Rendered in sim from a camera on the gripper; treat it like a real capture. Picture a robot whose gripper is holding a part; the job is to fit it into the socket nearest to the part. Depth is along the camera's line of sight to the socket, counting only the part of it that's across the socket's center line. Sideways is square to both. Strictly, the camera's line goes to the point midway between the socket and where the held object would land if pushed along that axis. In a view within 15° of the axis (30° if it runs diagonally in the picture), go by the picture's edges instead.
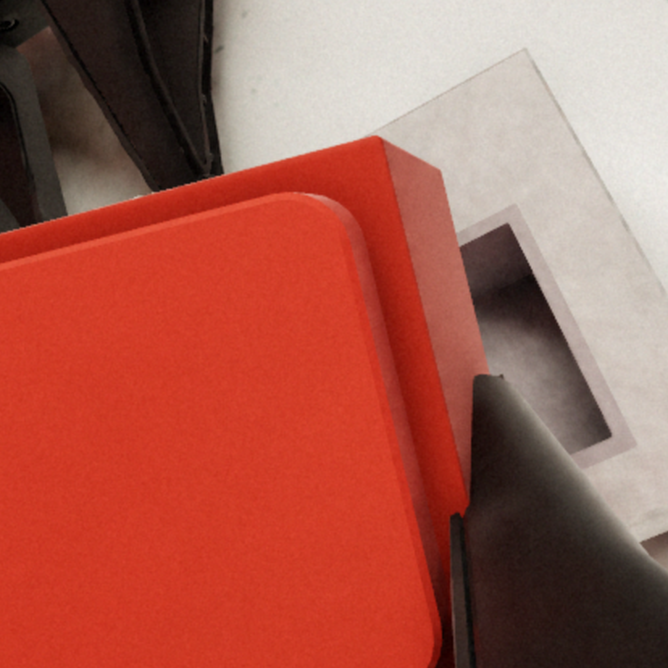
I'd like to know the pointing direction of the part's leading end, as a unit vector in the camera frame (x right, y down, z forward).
[0.20, -0.01, 0.98]
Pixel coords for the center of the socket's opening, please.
(448, 372)
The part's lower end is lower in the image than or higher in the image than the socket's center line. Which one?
lower
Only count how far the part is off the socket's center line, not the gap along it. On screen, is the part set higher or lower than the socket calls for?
lower
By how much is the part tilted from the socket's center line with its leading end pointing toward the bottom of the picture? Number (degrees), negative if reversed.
-13
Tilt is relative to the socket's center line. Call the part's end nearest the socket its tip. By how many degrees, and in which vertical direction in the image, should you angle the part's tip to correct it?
13° down
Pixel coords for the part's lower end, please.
(327, 353)
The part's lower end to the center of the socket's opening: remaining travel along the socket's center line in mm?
34 mm
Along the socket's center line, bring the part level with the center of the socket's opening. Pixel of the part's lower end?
(433, 409)
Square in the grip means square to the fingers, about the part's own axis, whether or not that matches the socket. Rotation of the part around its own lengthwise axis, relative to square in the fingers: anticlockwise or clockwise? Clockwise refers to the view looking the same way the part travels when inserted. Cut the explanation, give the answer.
clockwise
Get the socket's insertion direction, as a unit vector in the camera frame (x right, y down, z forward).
[0.41, 0.36, 0.84]
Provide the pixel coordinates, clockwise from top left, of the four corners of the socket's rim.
(313, 320), (508, 221), (613, 436), (384, 535)
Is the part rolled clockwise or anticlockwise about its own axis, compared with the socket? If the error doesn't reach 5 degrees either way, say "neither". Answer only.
clockwise
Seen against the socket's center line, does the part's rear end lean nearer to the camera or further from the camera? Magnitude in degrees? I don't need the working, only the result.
nearer, 22 degrees
